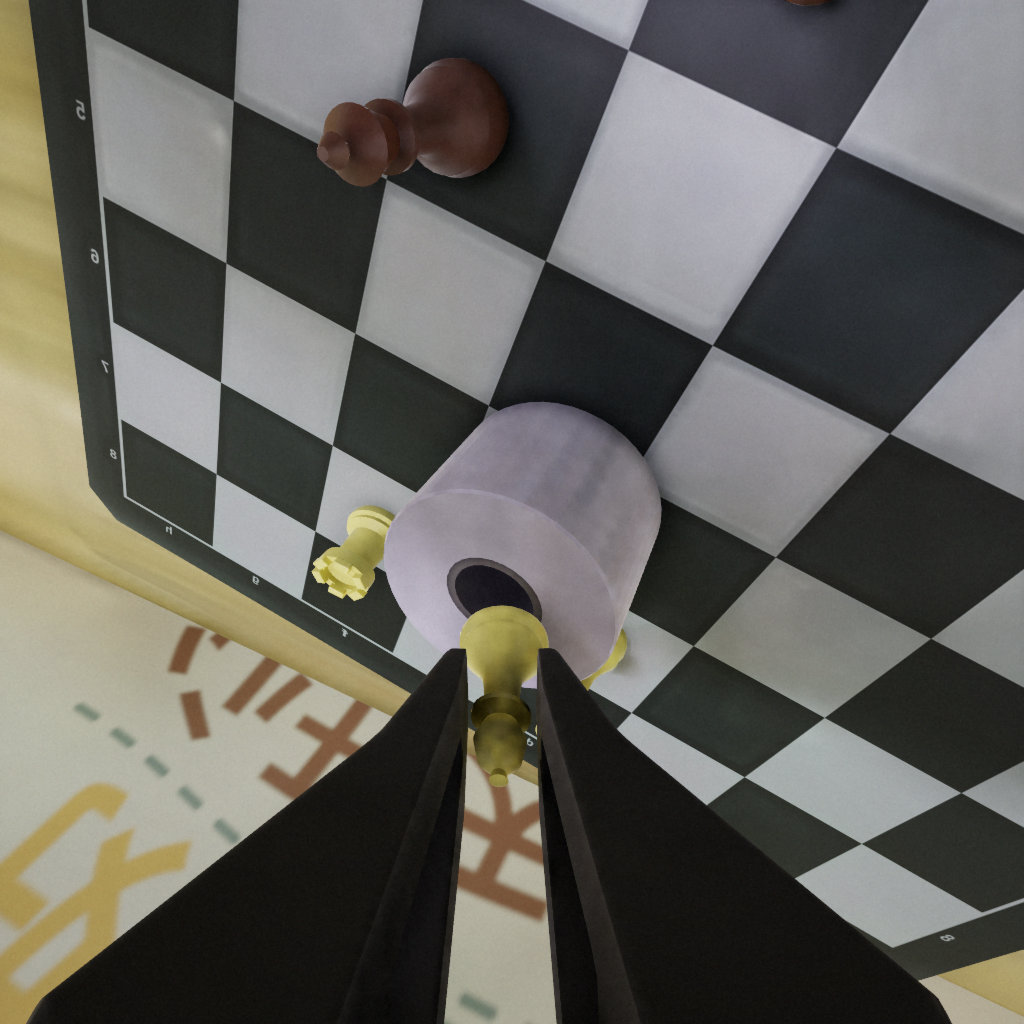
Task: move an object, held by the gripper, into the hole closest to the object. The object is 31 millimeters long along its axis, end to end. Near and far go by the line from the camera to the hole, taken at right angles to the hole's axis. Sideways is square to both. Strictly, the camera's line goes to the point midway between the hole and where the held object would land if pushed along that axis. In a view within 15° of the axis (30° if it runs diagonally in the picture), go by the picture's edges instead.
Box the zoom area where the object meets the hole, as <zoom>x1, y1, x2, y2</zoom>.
<zoom>340, 430, 700, 790</zoom>
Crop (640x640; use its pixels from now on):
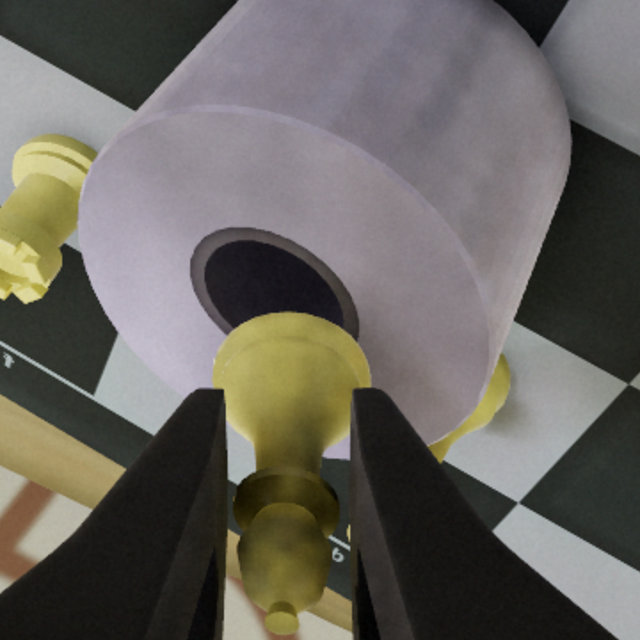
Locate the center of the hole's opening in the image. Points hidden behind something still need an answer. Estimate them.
(272, 300)
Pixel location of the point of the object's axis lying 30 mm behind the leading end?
(291, 606)
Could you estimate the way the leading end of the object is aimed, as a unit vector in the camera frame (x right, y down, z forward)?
[-0.01, -0.50, 0.87]
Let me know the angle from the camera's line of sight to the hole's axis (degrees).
49°
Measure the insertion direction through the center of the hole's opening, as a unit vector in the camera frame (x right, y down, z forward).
[0.38, -0.55, 0.74]
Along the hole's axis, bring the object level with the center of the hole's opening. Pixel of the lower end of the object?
(324, 313)
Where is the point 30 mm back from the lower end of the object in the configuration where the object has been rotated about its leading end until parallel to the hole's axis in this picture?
(158, 607)
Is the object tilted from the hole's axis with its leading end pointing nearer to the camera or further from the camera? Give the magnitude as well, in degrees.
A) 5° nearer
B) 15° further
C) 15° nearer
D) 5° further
B
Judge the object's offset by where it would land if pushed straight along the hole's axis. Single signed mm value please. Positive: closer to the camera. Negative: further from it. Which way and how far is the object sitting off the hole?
3
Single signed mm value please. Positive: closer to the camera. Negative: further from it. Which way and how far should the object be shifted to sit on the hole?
-3
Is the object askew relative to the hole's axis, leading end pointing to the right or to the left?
Left
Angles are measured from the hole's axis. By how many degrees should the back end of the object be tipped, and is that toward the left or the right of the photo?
18°, toward the left.
